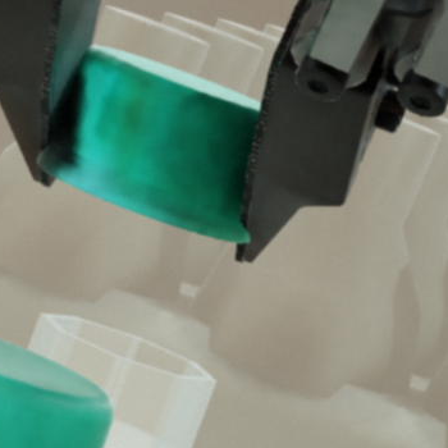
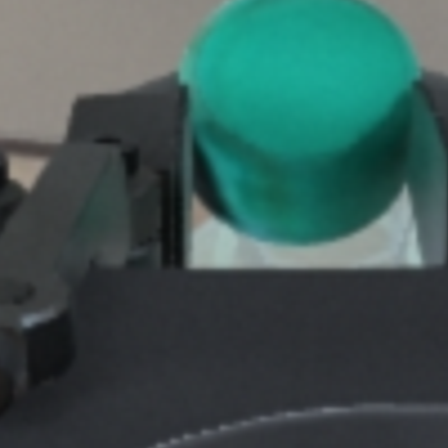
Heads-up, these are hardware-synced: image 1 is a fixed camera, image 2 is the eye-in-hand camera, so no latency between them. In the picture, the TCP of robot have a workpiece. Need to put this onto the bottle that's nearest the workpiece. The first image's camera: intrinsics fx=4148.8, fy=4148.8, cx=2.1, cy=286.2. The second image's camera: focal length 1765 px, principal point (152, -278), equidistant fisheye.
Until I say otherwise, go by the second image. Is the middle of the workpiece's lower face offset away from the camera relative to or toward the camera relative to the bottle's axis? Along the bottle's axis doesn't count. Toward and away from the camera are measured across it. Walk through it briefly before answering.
The second image: bottom at (297, 148), bottle at (325, 204)
The first image: bottom at (142, 203), bottle at (128, 346)
Let g be the gap along the axis, d the offset away from the second image's camera, and s the offset to the right in the second image
s ≈ -4.5 mm
In the second image it looks 7.2 mm out along the axis: 0.52 g + 0.85 d + 0.01 s = 7.2
In the first image it looks 18.6 mm out along the axis: 0.99 g + 0.14 d - 0.03 s = 18.6
Solving: g = 19.1 mm, d = -3.2 mm
=> toward
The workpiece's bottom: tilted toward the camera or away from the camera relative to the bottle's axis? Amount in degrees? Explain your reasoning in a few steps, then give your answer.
If it were straight, the workpiece would be seen about 33° from end-on
It's seen about 34° from end-on
Its rear end leans 34 - 33 = 1° away from the camera, so its bottom points toward the camera
=> toward, 1°
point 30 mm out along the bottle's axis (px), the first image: (207, 140)
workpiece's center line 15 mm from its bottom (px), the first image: (182, 99)
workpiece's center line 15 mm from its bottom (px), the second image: (300, 82)
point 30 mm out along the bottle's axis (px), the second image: (335, 83)
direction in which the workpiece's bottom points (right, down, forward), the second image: [0.04, 0.74, 0.67]
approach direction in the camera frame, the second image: [0.03, 0.73, 0.68]
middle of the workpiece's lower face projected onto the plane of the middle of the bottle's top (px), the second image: (293, 222)
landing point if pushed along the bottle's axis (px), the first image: (92, 335)
